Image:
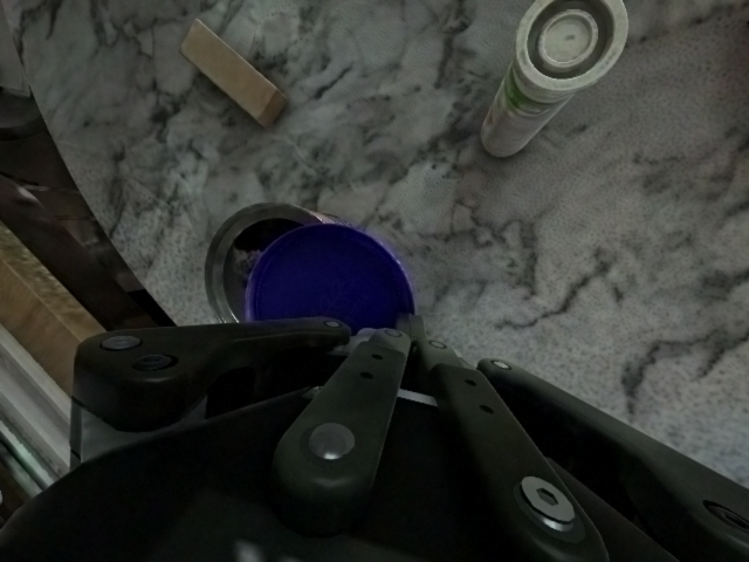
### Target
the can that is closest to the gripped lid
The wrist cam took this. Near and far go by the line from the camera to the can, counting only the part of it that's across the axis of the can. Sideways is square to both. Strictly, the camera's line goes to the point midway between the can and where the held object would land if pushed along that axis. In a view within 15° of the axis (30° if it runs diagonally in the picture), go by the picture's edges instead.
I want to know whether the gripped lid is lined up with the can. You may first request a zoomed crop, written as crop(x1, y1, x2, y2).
crop(140, 40, 550, 450)
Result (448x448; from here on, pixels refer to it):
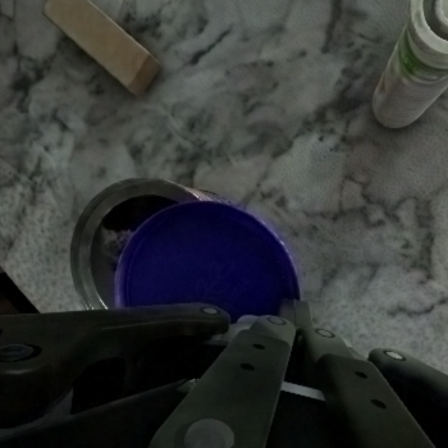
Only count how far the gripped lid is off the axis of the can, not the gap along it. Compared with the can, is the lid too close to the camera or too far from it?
Too close
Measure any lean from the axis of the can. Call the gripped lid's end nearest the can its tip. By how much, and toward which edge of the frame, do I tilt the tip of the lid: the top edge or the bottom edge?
2° toward the top edge
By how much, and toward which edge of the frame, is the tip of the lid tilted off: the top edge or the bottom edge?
2° toward the bottom edge
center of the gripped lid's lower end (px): (208, 296)
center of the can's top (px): (146, 267)
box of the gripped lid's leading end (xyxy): [126, 203, 299, 383]
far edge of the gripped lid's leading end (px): (134, 326)
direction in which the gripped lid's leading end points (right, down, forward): [0.20, -0.11, 0.97]
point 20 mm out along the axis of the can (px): (121, 274)
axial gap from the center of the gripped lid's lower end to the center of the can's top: 1.7 mm
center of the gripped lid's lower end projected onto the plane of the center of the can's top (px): (209, 295)
